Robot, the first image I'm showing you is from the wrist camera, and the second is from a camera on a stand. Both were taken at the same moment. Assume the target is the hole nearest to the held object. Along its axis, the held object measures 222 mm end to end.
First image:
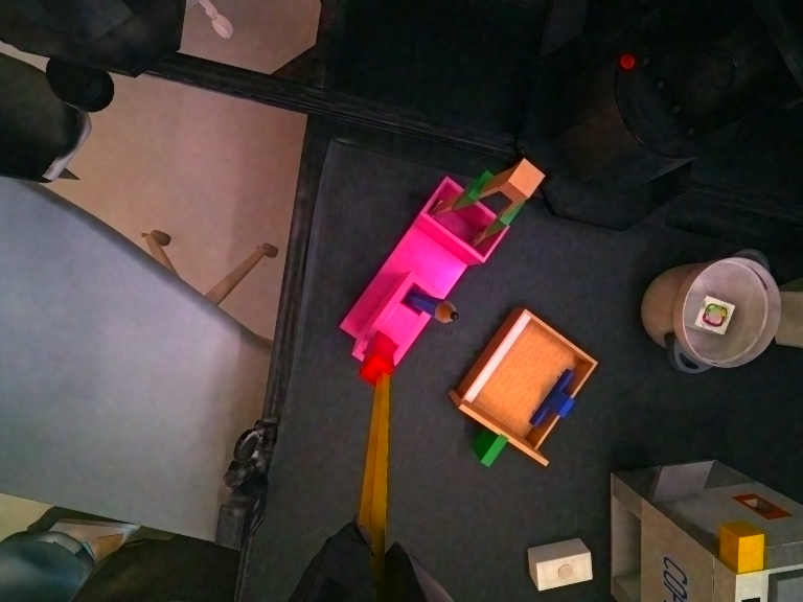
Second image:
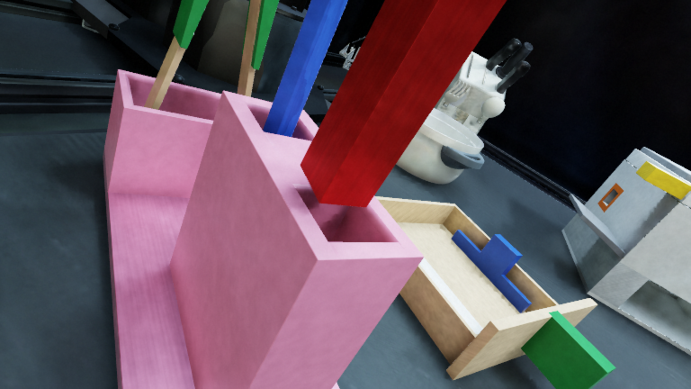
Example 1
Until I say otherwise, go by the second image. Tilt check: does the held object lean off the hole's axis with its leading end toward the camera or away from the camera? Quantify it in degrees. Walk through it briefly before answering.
Leading end at [332, 186]
30 mm back along its center line: [391, 87]
If it were straight, that would be at [385, 81]
The difference has a component of 1.7 px toward the camera
At about 0.75 px/mm, that's 1.7 / 0.75 = 2.3 mm
Its back end leans asin(2.3 / 30) = 4° that way, so its leading end points away from the camera
Answer: 4° away
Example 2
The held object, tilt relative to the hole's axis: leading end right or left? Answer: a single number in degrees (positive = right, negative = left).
-4
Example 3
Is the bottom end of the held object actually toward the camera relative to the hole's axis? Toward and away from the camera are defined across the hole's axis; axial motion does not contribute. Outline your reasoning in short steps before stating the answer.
The second image: leading end at [332, 186], hole at [345, 212]
The first image: leading end at [380, 342], hole at [380, 349]
Let g be the gap along the axis, d the offset away from the second image's camera, and s the offset to the right in the second image
s ≈ -6.2 mm
In the second image it looks 4.5 mm out along the axis: 0.88 g + 0.48 d + 0.02 s = 4.5
In the first image it looks 0.4 mm across the axis (right is positive): 0.99 d + 0.15 s = 0.4
Solving: g = 4.5 mm, d = 1.3 mm
Answer: no
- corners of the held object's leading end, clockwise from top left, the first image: [378, 329], [393, 340], [382, 355], [367, 344]
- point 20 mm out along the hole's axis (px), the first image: [381, 355]
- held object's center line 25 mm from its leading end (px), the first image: [379, 352]
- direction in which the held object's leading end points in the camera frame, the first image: [-0.03, -0.15, 0.99]
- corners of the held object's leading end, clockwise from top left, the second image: [299, 164], [344, 171], [366, 208], [318, 204]
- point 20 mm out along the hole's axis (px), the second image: [379, 149]
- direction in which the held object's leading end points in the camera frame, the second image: [-0.46, 0.73, 0.50]
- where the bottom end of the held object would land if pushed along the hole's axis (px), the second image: [326, 199]
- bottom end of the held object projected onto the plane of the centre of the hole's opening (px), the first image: [380, 341]
